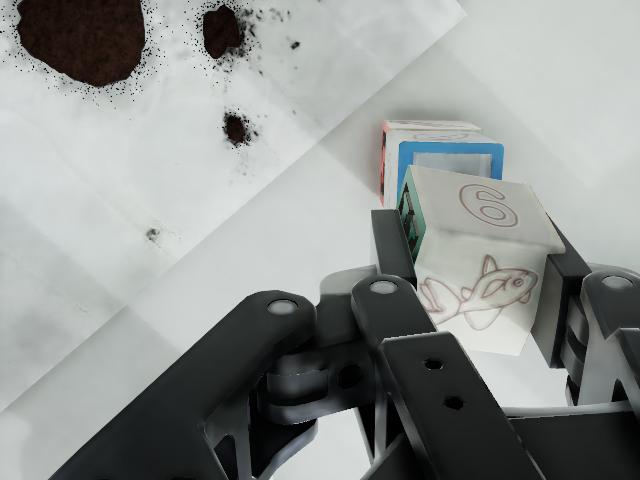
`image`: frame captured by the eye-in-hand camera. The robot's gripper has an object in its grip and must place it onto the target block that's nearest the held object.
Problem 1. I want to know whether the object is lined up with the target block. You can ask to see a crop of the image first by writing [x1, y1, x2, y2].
[340, 120, 580, 360]
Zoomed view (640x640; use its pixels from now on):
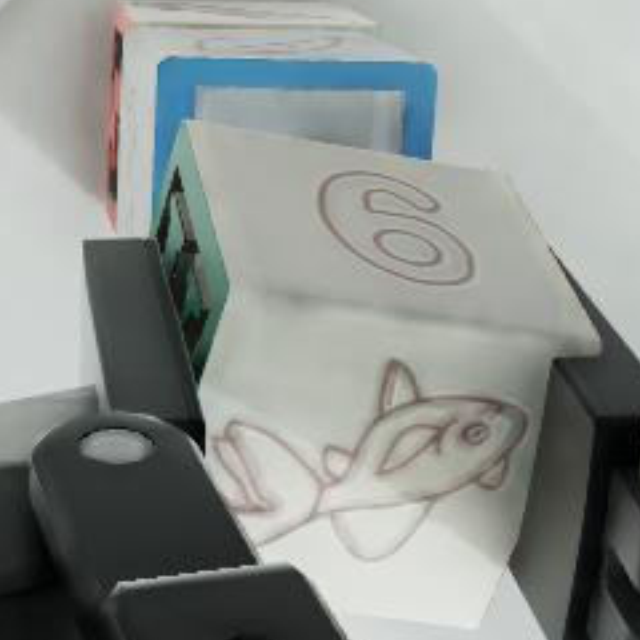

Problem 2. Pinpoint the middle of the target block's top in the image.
(290, 196)

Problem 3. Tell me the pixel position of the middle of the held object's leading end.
(297, 281)

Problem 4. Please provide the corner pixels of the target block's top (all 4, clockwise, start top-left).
(157, 56), (442, 61), (418, 331), (144, 326)

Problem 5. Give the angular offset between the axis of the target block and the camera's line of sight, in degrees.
16 degrees

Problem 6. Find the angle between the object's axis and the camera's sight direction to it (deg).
33 degrees

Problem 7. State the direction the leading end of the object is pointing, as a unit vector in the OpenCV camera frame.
[-0.02, -0.53, 0.85]

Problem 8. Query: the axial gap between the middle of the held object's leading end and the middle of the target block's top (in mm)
27 mm

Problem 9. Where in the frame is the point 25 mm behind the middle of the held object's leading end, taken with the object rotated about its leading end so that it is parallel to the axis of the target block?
(357, 357)

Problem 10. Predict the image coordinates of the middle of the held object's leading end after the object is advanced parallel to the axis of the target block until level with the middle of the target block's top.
(249, 221)

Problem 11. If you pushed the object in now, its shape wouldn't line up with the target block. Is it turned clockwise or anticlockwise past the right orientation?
It's turned clockwise past it.

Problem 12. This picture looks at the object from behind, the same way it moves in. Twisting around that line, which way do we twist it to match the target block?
Counterclockwise.

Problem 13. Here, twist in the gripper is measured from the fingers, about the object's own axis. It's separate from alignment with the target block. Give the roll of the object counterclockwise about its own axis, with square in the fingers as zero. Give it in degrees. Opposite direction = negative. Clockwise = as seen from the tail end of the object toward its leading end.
-12

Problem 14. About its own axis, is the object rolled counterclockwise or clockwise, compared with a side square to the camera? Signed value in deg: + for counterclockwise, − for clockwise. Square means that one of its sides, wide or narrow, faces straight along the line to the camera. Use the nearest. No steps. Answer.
-32

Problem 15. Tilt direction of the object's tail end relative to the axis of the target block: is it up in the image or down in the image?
Down

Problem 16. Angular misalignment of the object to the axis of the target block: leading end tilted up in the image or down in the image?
Up

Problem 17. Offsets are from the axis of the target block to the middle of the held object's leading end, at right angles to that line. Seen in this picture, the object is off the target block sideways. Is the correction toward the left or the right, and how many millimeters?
Toward the right, 4 mm

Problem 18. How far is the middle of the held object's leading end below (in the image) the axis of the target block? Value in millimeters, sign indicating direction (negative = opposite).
3
